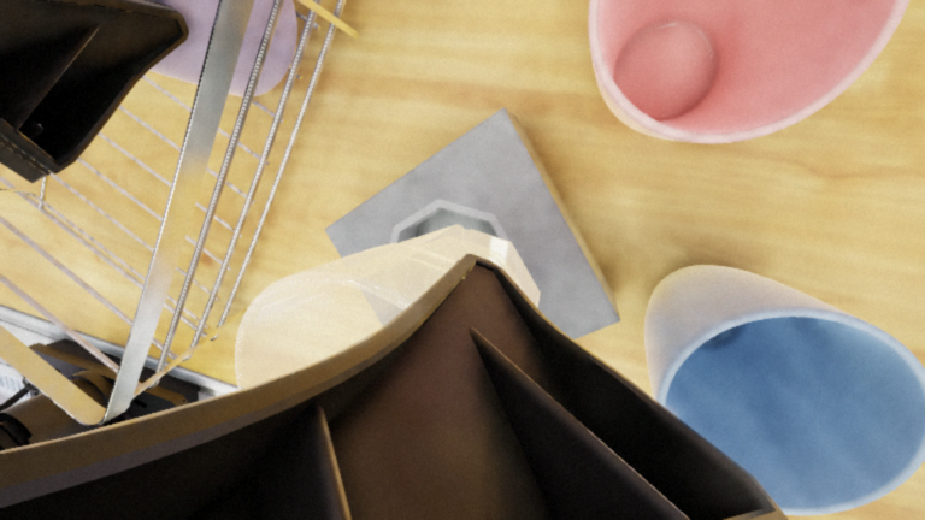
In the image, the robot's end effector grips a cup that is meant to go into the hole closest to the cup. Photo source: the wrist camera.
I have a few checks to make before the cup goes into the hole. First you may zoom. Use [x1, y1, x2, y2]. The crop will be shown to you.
[330, 110, 660, 440]
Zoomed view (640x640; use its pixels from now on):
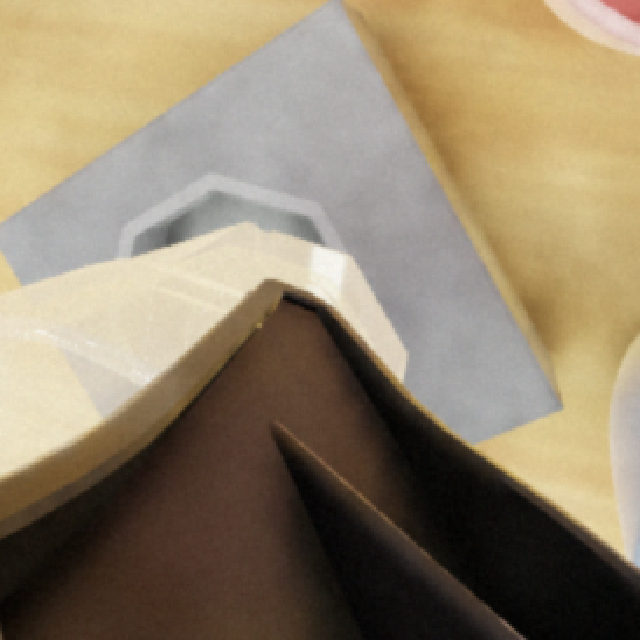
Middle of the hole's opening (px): (233, 316)
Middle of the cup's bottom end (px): (269, 356)
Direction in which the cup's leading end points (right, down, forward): [0.35, -0.30, 0.89]
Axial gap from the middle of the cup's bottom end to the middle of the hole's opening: 33.7 mm
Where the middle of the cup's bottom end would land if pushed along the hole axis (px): (300, 318)
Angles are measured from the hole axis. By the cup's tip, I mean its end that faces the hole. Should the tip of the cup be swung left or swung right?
It should be swung left.
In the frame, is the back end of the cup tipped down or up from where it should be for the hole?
down
